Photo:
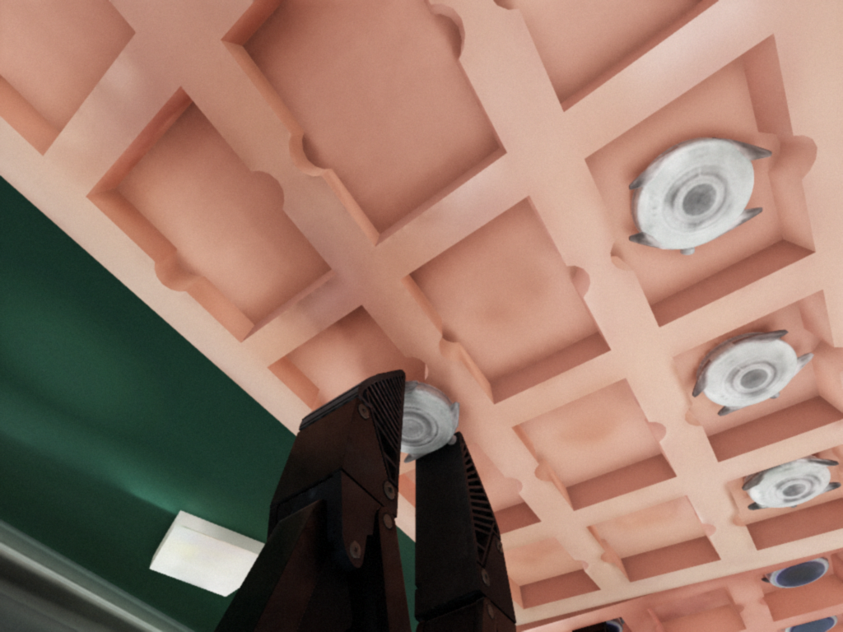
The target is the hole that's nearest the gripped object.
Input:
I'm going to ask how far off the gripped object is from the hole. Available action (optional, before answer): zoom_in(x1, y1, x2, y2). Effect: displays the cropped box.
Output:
zoom_in(150, 110, 640, 600)
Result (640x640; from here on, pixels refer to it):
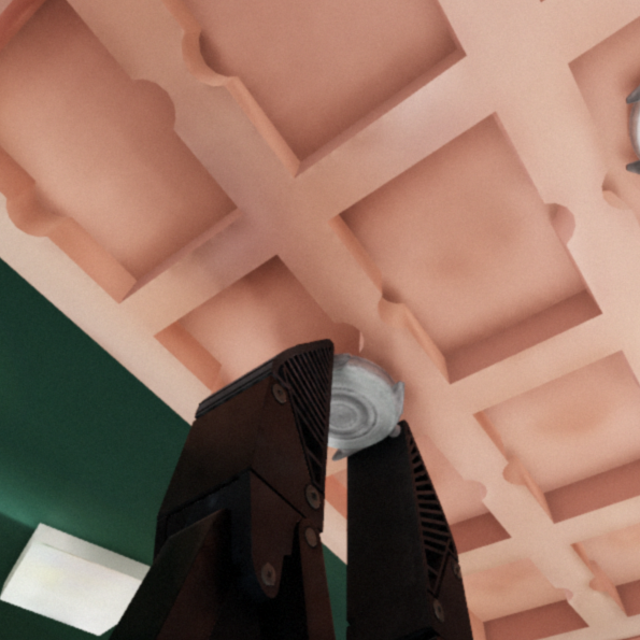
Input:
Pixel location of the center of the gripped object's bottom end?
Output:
[343, 394]
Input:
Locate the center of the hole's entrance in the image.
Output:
[281, 370]
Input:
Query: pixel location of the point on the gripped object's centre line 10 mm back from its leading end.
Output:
[340, 415]
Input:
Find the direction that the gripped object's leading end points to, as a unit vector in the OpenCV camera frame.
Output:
[0.10, -0.51, 0.86]
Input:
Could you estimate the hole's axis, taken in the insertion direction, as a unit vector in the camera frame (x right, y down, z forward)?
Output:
[0.03, -0.49, 0.87]
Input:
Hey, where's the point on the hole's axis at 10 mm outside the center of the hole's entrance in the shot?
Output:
[277, 388]
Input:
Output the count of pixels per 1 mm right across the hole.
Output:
2.6
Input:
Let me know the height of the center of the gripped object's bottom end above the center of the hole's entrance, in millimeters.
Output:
9.7
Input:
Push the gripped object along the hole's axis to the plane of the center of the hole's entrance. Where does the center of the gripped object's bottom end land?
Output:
[345, 376]
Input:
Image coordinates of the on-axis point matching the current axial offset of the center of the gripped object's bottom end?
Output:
[277, 387]
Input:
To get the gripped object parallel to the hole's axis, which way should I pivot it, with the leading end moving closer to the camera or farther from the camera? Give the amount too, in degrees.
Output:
2 degrees farther
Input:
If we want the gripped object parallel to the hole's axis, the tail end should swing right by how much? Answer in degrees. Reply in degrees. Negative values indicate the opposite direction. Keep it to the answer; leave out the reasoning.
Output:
4
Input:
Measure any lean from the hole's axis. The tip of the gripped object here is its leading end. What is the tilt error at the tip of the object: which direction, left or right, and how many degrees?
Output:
Right, 4°
